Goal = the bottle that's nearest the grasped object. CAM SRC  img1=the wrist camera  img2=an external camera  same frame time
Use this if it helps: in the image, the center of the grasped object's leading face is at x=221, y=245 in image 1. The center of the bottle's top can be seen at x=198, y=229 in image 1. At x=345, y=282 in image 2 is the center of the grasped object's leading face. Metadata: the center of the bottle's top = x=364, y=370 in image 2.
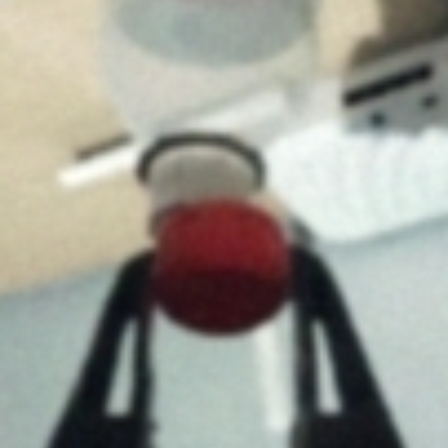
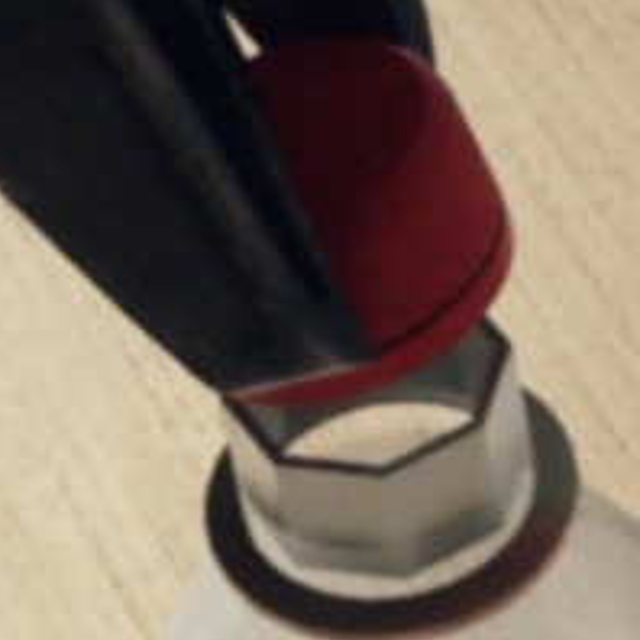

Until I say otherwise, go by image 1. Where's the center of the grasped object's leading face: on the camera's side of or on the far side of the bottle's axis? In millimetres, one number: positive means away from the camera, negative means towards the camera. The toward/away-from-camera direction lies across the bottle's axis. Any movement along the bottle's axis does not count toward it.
-2.1
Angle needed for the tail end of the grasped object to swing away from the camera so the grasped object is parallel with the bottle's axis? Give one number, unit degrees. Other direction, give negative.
11.7
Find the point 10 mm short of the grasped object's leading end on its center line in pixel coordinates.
x=221, y=279
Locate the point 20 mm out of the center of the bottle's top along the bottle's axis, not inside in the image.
x=193, y=305
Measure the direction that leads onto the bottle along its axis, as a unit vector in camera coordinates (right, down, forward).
[0.08, -0.78, 0.62]
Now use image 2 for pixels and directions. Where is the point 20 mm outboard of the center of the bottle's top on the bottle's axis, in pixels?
x=331, y=209
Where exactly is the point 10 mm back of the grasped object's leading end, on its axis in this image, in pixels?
x=307, y=198
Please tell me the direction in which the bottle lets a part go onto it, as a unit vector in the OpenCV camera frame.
[0.23, 0.71, 0.67]
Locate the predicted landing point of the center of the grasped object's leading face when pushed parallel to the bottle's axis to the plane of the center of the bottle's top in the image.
x=353, y=323
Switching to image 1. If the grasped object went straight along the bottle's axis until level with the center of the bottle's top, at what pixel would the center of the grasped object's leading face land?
x=221, y=226
